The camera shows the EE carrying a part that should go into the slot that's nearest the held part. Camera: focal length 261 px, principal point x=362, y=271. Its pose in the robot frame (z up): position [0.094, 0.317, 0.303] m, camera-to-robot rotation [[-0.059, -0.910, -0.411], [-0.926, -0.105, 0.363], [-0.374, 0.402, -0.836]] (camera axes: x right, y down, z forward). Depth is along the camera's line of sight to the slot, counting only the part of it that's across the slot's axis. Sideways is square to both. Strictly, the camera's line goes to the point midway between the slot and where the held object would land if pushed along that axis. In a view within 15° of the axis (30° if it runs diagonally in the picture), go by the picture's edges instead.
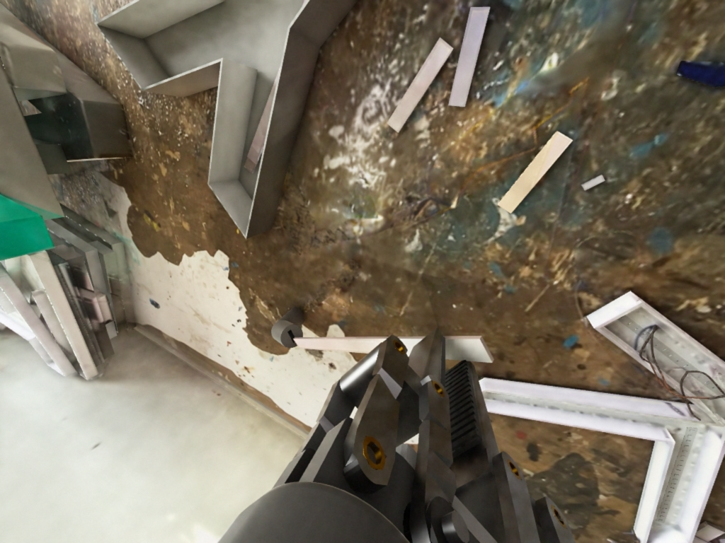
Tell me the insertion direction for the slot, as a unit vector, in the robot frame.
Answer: [-0.33, 0.81, -0.48]

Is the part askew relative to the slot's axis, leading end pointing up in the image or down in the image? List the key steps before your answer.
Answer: Leading end at x=297, y=342
50 mm back along its center line: x=313, y=343
If it were straight, that would be at x=311, y=351
The difference has a component of 7.8 px up in the image
At about 0.89 px/mm, that's 7.8 / 0.89 = 8.8 mm
Its rear end leans asin(8.8 / 50) = 10° that way, so its leading end points down in the image
So: down

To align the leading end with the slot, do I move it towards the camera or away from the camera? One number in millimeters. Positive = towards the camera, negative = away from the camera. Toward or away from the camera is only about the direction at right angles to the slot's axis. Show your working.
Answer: Leading end at x=297, y=342, slot at x=292, y=336
Gap along the axis ≈ 17.0 mm
Pushed straight in, it lands at x=293, y=340
Its miss has a component of 2.9 px away from the camera
Scale that way ≈ 0.66 px/mm
Offset = 2.9 / 0.66 = 4.4 mm
So: 4.4

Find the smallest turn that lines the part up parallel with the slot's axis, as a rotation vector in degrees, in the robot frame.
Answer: [-6, -6, -7]
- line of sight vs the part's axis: 22 deg
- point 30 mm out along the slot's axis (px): x=299, y=340
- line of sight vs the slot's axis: 22 deg
